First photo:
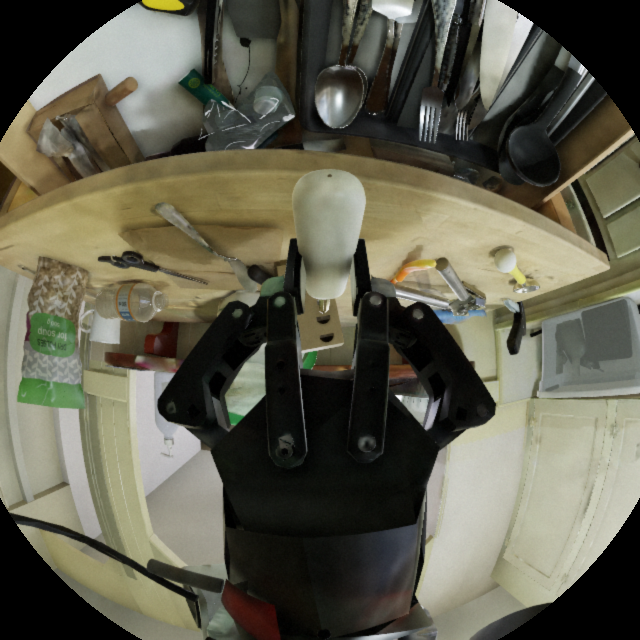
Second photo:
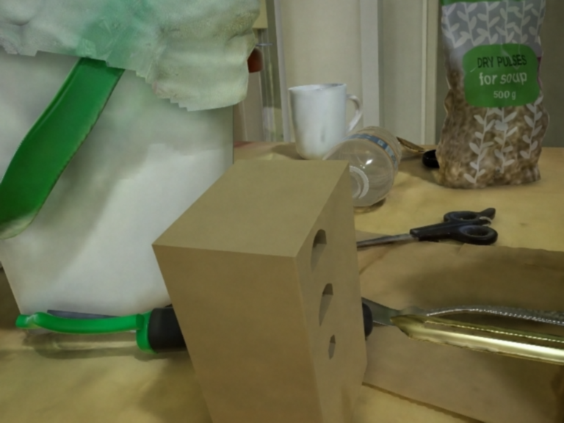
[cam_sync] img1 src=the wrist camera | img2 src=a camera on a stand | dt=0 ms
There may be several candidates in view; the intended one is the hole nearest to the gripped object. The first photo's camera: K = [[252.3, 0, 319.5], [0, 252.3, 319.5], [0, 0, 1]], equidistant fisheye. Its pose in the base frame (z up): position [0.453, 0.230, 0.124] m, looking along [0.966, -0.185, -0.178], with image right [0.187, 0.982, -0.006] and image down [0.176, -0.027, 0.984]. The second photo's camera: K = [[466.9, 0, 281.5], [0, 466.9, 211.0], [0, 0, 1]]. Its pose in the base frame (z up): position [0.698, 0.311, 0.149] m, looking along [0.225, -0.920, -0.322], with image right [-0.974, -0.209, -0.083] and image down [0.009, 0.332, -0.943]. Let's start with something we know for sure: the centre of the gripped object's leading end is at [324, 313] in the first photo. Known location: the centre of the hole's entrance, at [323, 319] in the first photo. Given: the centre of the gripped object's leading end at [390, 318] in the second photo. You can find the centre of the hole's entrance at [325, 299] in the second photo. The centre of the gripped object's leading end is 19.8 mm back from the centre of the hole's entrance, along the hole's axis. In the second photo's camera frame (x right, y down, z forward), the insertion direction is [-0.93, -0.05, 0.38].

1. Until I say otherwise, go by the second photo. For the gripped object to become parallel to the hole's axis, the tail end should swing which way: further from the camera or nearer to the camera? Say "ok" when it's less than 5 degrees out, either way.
ok
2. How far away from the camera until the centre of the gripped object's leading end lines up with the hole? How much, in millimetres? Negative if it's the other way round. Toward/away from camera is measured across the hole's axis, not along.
-1.5
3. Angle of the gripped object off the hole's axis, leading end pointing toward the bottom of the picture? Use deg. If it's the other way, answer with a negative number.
-4
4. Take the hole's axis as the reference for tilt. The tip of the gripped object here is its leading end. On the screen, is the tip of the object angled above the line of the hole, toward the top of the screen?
Yes
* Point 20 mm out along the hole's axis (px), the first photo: [323, 316]
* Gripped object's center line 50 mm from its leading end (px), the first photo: [325, 296]
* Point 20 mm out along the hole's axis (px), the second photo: [390, 308]
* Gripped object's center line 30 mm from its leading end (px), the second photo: [501, 340]
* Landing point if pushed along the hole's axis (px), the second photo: [325, 310]
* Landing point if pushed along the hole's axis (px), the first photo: [324, 316]
